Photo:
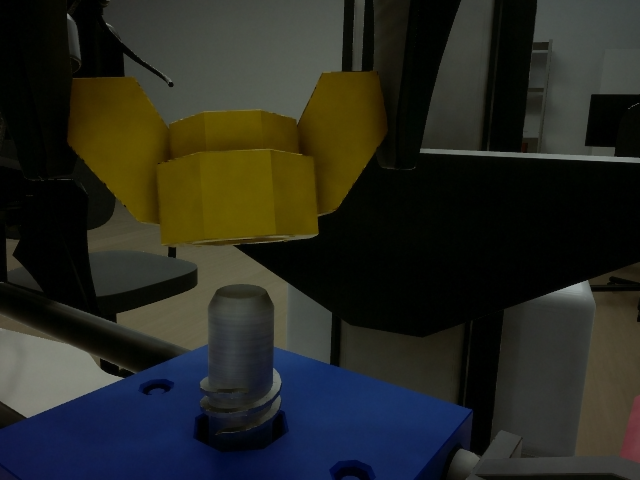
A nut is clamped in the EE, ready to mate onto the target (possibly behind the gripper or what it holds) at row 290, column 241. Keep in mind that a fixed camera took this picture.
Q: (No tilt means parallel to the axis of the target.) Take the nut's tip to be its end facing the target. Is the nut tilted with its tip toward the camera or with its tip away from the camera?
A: It's tilted 14.2° with its tip toward the camera.
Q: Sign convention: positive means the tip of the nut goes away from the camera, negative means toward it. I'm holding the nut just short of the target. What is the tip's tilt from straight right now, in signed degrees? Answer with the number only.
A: -14.2
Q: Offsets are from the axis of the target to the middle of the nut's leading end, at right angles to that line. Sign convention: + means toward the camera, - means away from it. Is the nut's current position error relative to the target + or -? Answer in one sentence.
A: The error is +.
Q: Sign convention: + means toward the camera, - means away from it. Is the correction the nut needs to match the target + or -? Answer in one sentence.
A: The correction is -.
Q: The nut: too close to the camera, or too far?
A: Too close
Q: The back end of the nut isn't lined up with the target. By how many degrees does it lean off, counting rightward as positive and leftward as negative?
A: -4.0°
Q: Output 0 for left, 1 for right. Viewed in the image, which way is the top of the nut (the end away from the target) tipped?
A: 0
